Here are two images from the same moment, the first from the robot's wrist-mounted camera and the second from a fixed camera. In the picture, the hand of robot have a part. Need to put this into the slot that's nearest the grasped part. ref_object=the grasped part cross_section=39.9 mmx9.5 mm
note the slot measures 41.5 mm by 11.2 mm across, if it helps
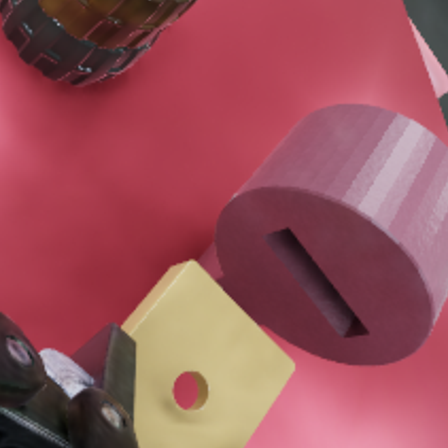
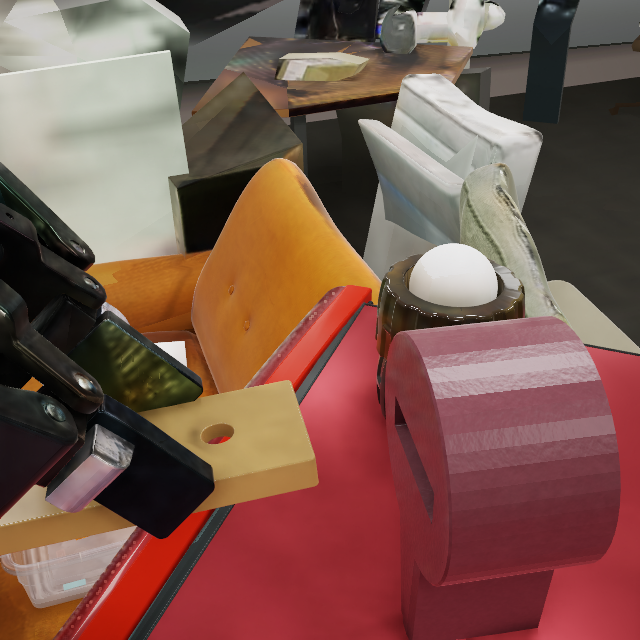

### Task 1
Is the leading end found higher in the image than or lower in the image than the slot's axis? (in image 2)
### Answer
Higher
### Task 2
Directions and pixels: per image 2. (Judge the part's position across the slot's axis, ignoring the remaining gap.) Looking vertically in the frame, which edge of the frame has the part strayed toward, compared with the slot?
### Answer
The top edge
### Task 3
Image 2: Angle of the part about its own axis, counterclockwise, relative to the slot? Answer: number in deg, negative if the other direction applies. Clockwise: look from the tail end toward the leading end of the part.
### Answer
3
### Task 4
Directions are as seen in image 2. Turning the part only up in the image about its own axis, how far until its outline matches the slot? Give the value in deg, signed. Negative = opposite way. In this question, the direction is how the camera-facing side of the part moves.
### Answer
-3
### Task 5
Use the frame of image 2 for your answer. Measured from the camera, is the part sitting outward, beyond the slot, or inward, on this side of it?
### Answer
Outward
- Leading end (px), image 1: [236, 315]
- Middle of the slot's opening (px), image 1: [317, 286]
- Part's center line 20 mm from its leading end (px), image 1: [191, 376]
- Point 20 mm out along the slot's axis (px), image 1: [283, 336]
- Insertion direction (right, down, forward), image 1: [0.54, -0.52, 0.67]
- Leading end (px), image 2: [304, 429]
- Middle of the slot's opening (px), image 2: [412, 456]
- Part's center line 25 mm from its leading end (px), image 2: [218, 447]
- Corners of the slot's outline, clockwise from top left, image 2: [395, 395], [434, 493], [432, 525], [394, 425]
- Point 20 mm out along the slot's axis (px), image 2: [341, 465]
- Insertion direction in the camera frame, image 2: [0.99, -0.10, 0.12]
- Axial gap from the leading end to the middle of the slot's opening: 28 mm
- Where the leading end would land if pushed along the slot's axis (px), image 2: [399, 417]
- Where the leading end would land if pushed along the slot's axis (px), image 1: [288, 244]
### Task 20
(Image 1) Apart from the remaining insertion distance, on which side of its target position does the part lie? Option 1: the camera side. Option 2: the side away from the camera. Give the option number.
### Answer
1
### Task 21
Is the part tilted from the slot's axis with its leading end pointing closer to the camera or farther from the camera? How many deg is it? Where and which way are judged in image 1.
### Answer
5 deg closer
